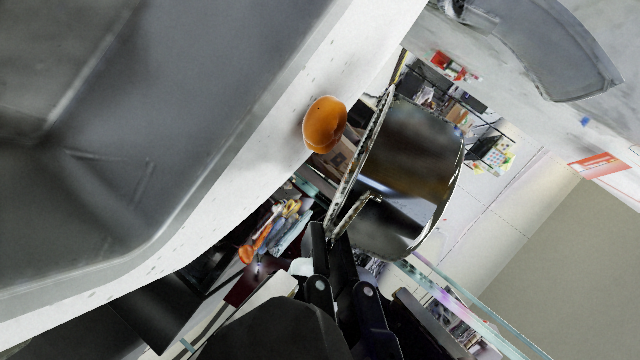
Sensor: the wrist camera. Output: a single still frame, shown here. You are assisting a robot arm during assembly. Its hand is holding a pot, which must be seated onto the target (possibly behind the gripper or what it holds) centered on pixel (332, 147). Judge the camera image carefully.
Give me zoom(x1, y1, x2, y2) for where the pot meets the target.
zoom(240, 40, 500, 300)
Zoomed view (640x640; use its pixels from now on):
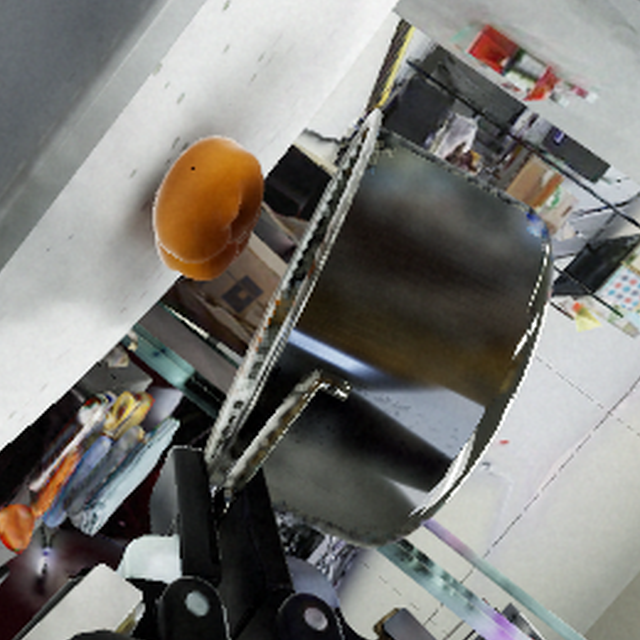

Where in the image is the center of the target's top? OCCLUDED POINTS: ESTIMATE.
[226, 264]

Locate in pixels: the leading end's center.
[277, 303]

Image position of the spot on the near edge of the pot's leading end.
[292, 305]

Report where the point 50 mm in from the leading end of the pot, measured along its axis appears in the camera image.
[419, 370]

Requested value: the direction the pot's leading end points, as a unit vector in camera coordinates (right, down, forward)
[-0.90, -0.43, 0.03]

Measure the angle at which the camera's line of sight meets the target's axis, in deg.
80.4°

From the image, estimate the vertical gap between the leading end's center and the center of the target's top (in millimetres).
19.8 mm

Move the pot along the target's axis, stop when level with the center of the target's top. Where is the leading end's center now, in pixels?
[230, 266]

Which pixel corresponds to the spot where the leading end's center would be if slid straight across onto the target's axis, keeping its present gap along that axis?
[275, 303]

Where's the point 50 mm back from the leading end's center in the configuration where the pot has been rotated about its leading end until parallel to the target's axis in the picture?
[403, 401]

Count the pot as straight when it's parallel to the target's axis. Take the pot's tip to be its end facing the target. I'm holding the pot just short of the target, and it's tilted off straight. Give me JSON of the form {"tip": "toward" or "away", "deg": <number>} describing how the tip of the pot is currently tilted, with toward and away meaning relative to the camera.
{"tip": "toward", "deg": 7.3}

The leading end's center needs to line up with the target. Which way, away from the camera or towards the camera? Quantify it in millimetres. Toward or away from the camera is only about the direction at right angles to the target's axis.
Hard to tell from this view: somewhere between 21.0 mm towards and 2.0 mm towards. A closer look or another angle would help.

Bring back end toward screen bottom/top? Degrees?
Toward screen bottom, 12.8°
